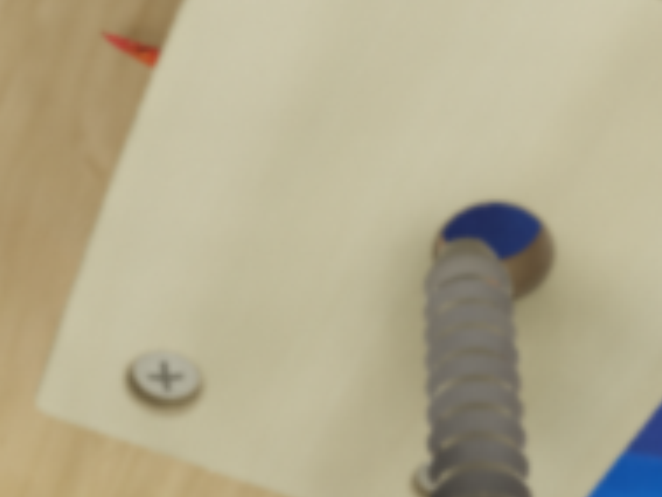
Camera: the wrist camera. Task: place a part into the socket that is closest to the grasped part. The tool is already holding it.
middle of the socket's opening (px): [493, 254]
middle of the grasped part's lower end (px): [465, 257]
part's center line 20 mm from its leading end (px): [474, 398]
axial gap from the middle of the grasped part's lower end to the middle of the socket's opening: 3 mm
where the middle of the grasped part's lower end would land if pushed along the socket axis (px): [464, 243]
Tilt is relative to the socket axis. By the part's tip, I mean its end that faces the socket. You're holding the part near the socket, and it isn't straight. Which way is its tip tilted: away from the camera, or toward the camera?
toward
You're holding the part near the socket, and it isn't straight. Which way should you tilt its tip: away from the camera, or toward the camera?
away
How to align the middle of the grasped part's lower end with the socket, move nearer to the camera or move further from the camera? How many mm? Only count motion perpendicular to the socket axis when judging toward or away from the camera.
2 mm further
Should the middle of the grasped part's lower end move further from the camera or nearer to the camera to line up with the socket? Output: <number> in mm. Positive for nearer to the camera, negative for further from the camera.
-2
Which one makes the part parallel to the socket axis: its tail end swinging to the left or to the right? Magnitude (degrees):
0°
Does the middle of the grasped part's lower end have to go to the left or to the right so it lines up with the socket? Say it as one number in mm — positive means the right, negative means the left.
+3
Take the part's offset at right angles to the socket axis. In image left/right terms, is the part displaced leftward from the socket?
Yes
